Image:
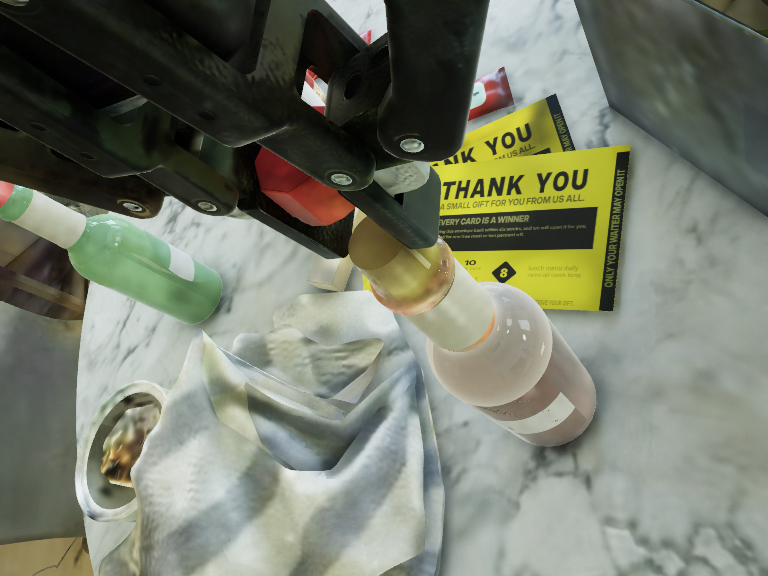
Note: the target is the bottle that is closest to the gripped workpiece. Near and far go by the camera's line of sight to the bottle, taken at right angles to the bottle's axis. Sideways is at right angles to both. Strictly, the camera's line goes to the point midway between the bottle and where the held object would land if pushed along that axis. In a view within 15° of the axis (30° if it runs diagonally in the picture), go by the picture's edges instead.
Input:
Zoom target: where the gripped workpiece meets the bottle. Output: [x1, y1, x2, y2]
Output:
[280, 100, 490, 310]
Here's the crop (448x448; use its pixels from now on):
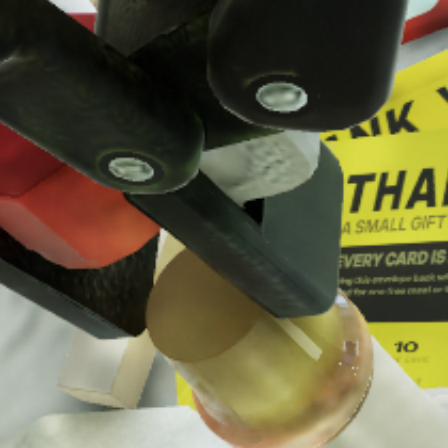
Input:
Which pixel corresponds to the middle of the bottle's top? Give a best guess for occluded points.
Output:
[206, 296]
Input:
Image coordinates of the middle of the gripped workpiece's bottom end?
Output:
[111, 177]
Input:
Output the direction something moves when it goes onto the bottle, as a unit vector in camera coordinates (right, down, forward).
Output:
[0.49, 0.40, 0.77]
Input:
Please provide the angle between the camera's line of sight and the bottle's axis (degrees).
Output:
43
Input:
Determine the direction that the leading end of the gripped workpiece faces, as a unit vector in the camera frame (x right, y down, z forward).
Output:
[0.49, 0.39, 0.78]
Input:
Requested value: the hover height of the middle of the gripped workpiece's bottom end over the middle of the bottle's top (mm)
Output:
20.6
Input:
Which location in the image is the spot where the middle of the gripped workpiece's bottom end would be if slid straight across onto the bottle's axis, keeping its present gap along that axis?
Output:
[113, 209]
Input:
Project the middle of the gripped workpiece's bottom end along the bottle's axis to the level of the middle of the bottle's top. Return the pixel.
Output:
[202, 266]
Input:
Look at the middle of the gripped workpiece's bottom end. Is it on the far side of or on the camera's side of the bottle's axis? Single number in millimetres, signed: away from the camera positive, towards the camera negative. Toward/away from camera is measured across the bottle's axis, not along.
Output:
4.0
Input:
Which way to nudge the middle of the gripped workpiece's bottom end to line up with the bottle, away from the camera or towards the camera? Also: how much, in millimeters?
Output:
4.0 mm towards
